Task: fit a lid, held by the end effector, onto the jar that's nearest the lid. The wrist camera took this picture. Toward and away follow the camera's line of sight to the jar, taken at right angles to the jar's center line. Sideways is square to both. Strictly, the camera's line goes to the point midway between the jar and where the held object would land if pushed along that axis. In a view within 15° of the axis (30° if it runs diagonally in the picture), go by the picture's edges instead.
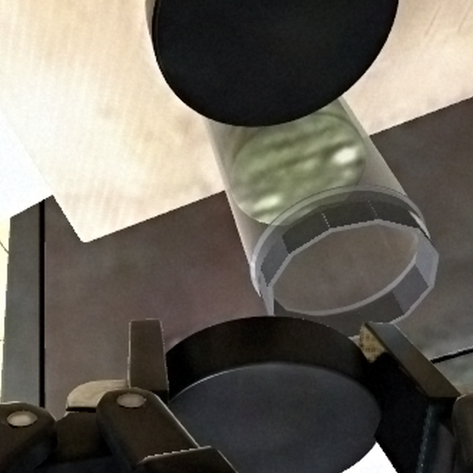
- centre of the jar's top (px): [351, 286]
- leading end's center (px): [257, 389]
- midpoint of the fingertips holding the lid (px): [254, 355]
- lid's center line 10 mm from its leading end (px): [263, 425]
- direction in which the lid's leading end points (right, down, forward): [0.04, -0.67, 0.74]
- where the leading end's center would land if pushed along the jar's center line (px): [233, 306]
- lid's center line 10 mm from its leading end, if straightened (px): [267, 425]
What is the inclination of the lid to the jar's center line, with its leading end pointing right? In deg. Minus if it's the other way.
5.2
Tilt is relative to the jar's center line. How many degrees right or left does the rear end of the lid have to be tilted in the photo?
5.2° right.
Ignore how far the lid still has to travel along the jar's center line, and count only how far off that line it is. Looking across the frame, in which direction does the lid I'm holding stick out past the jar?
To the left.
